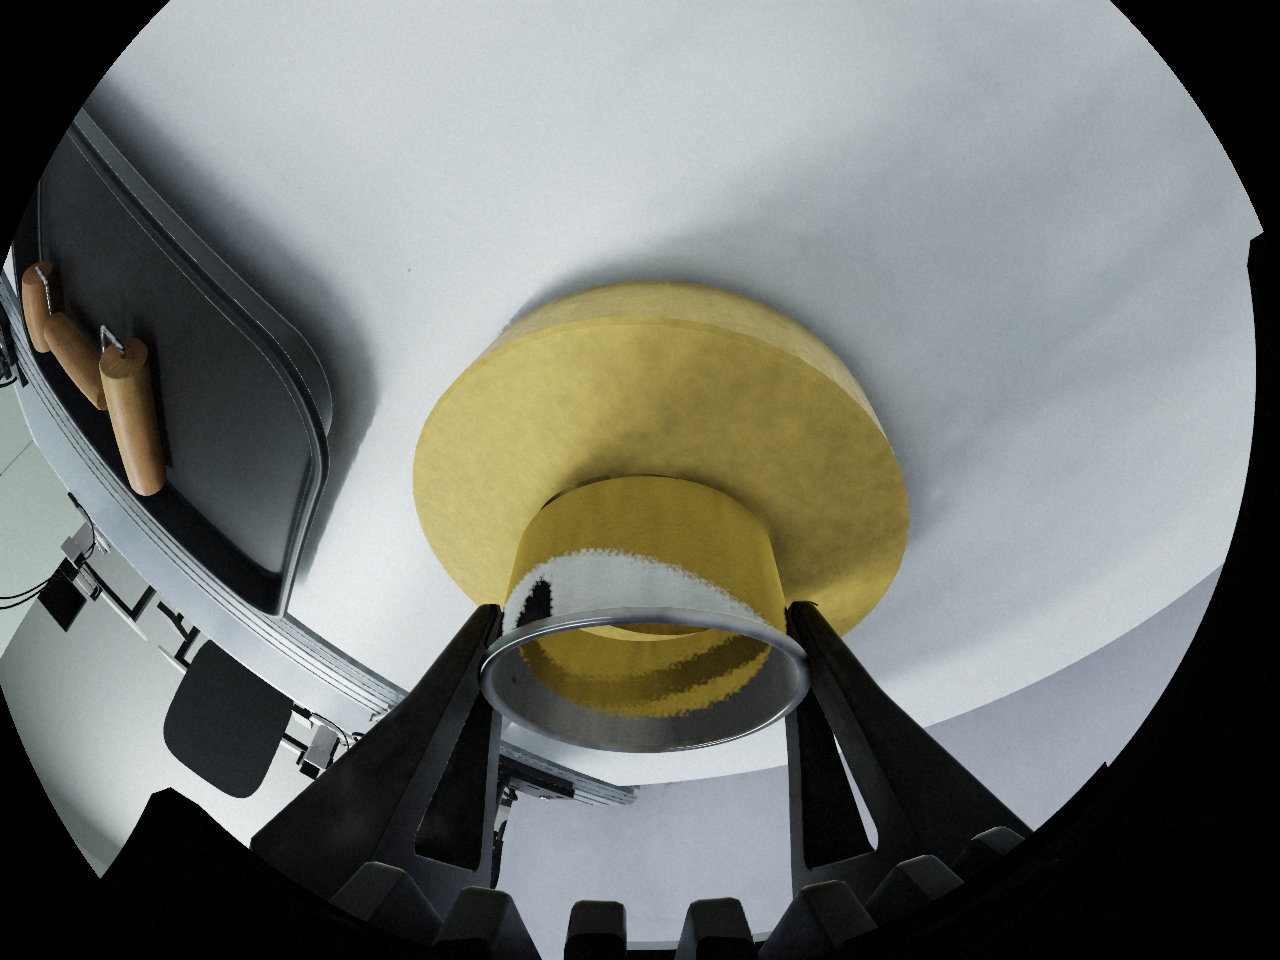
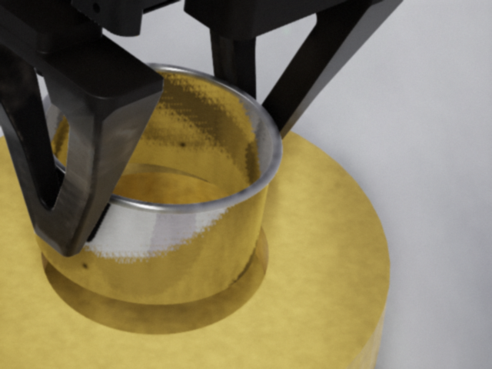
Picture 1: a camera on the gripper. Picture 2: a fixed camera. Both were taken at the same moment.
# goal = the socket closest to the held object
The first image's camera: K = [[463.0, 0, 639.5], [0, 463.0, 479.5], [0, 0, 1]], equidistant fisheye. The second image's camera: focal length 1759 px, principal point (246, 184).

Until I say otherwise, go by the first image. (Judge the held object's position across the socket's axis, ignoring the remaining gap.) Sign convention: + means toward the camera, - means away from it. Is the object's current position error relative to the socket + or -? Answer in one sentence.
The error is +.

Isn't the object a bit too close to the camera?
Yes

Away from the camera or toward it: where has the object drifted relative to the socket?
Toward it

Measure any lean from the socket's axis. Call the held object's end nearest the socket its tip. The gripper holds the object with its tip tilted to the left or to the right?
The tip is tilted to the left.

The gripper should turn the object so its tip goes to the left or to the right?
So the tip goes to the right.

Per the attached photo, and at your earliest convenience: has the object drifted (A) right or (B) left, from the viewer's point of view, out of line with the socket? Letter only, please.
B

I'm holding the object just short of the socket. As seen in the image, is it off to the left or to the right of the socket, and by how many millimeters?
To the left, 0.7 mm

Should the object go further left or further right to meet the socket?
right
